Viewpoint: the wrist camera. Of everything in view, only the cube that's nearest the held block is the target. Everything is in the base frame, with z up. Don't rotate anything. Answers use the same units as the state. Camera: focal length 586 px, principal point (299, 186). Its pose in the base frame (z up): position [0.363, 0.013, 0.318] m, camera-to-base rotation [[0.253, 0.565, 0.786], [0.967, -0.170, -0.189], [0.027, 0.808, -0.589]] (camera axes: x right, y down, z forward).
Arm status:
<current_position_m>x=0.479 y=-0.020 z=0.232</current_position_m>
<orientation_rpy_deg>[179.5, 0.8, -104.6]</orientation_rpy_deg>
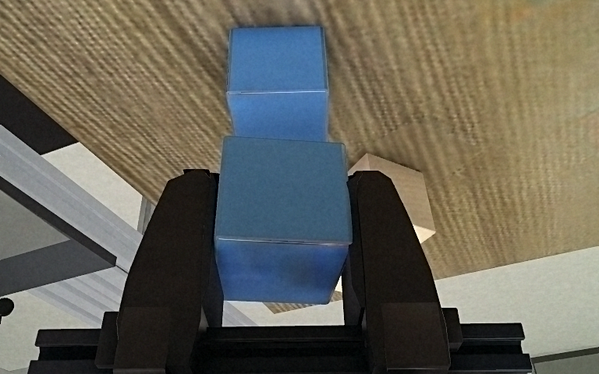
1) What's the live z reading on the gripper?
0.232

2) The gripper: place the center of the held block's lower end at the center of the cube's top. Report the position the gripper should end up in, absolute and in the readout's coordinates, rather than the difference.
x=0.490 y=-0.023 z=0.205

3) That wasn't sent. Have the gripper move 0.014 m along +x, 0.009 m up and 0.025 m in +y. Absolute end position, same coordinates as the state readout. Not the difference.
x=0.493 y=0.005 z=0.241
